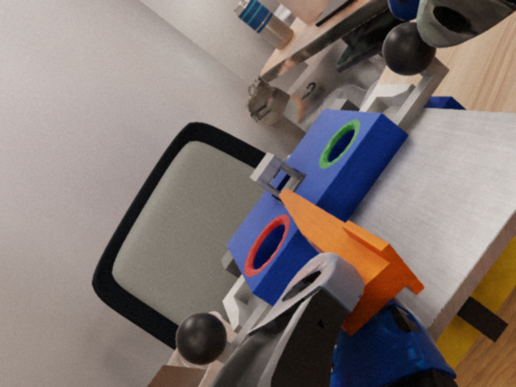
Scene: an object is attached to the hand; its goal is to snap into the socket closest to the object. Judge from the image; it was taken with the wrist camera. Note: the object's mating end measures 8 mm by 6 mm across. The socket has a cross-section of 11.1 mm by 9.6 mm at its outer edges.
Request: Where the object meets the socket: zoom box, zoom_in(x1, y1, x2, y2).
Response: zoom_in(210, 130, 310, 230)
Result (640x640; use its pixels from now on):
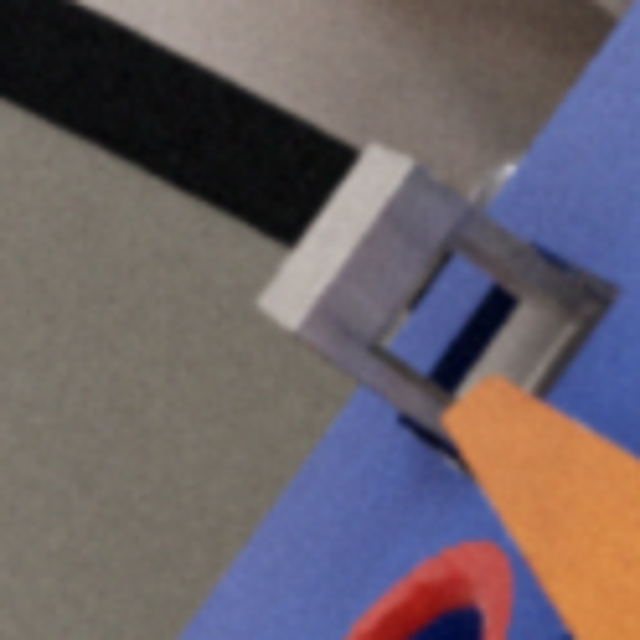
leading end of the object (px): x=500, y=437
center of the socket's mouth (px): x=474, y=335
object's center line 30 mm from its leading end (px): x=632, y=525
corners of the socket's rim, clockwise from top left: x=455, y=240, x=569, y=325, x=494, y=429, x=378, y=346
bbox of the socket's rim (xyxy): [378, 240, 569, 429]
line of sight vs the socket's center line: 18 degrees
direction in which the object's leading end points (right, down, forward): [-0.21, -0.17, 0.96]

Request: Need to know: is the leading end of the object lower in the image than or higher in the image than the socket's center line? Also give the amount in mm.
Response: lower, 2.4 mm

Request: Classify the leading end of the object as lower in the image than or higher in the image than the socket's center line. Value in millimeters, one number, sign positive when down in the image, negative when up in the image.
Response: 2.4

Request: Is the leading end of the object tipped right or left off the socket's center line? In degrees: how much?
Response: 0 degrees

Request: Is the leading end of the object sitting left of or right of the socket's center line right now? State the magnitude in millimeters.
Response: left, 5.1 mm

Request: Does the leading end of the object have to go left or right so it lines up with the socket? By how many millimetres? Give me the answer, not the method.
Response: right, 5.1 mm

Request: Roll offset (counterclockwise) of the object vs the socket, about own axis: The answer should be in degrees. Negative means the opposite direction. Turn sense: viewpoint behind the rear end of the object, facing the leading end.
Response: -13

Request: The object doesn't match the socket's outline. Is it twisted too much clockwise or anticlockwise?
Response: clockwise
